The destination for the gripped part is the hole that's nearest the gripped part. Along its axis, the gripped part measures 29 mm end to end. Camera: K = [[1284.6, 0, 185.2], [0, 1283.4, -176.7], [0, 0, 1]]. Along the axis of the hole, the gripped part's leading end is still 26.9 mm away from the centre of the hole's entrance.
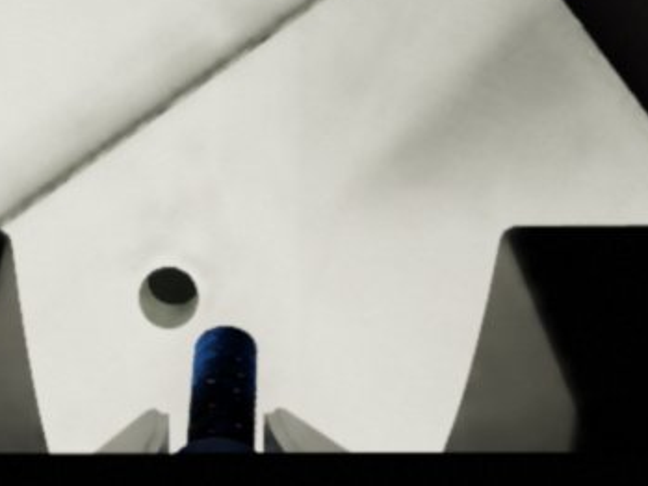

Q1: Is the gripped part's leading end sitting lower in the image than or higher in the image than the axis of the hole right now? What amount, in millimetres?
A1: Lower, 0.1 mm
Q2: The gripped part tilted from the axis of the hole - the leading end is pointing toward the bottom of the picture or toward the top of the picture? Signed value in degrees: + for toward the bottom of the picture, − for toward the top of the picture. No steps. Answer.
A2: -28
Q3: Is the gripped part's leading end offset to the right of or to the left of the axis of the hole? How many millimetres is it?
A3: Right, 9.1 mm
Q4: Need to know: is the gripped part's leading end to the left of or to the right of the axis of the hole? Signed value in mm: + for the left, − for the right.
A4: -9.1
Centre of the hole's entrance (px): (168, 297)
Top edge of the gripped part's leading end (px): (225, 322)
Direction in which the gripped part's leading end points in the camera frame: [0.07, -0.35, 0.93]
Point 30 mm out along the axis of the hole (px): (153, 352)
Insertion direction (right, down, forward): [0.05, 0.13, 0.99]
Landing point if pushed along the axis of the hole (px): (229, 298)
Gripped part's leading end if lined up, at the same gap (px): (155, 346)
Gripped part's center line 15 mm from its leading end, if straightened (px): (223, 383)
